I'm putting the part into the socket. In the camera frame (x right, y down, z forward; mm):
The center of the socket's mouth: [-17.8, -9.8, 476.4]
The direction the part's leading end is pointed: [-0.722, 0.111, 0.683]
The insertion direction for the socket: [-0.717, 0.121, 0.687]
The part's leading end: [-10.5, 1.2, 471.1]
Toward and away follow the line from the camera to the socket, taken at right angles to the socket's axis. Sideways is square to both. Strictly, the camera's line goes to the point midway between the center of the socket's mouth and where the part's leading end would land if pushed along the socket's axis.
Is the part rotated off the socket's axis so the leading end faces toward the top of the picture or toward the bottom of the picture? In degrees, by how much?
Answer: up, 1 degree

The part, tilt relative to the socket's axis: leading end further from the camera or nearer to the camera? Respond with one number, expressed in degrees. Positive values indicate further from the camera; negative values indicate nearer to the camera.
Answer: 0

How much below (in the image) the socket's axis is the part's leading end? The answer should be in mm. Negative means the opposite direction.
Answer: 12.0
